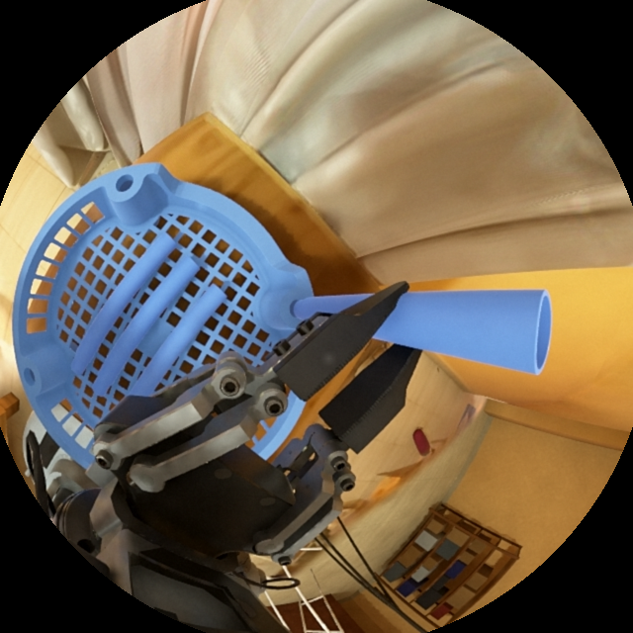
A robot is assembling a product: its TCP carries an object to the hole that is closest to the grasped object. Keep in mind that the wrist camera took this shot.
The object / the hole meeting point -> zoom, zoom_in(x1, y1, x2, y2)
zoom_in(260, 270, 360, 370)
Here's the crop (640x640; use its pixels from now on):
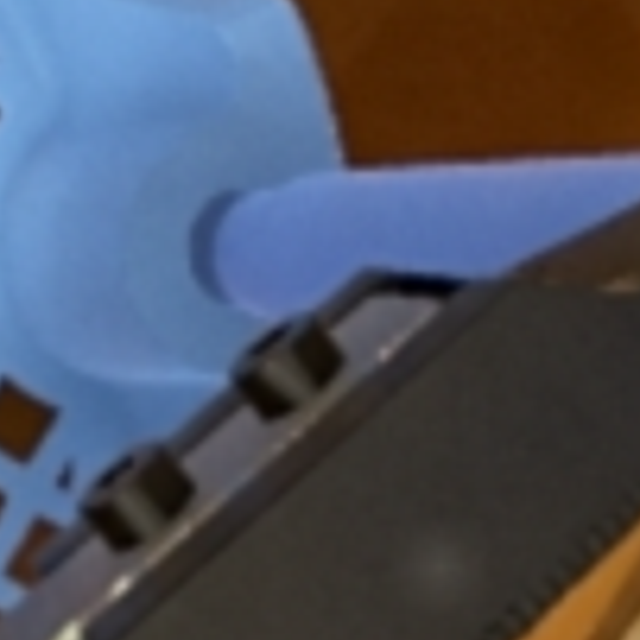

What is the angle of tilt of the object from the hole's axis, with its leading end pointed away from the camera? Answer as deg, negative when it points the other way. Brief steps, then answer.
Leading end at (272, 253)
50 mm back along its center line: (418, 265)
If it were straight, that would be at (457, 265)
The difference has a component of 38.0 px toward the camera
At about 7.86 px/mm, that's 38.0 / 7.86 = 4.8 mm
Its back end leans asin(4.8 / 50) = 6° that way, so its leading end points away from the camera
=> 6
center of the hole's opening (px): (246, 248)
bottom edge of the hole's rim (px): (243, 311)
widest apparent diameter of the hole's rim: 125 px
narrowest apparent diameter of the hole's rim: 114 px
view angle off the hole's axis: 23 deg
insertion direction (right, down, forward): [-0.46, -0.05, 0.89]
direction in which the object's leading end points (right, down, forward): [-0.37, -0.06, 0.93]
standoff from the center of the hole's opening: 13.4 mm
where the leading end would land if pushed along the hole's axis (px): (236, 250)
